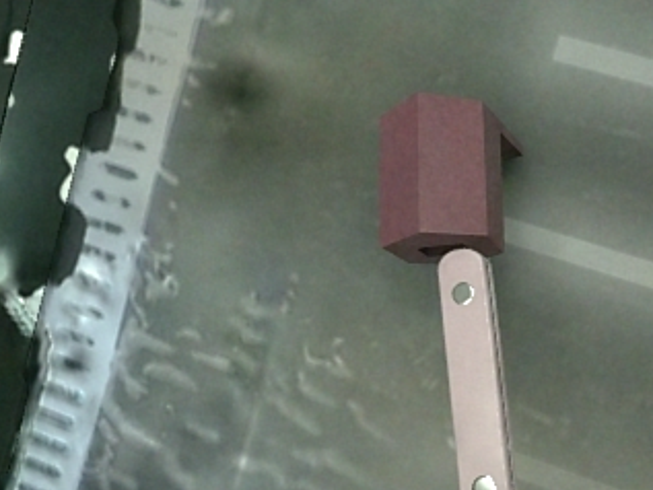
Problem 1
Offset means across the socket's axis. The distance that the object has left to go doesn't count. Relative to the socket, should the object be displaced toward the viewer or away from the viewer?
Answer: Away from the viewer

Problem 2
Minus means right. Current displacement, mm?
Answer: -4.7 mm

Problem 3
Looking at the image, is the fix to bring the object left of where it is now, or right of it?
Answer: The fix is to bring it left.

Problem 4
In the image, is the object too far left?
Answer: No

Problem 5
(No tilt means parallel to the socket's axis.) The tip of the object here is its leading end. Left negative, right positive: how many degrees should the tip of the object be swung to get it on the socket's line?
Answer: 4.1°

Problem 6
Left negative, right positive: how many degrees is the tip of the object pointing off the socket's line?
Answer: -4.1°
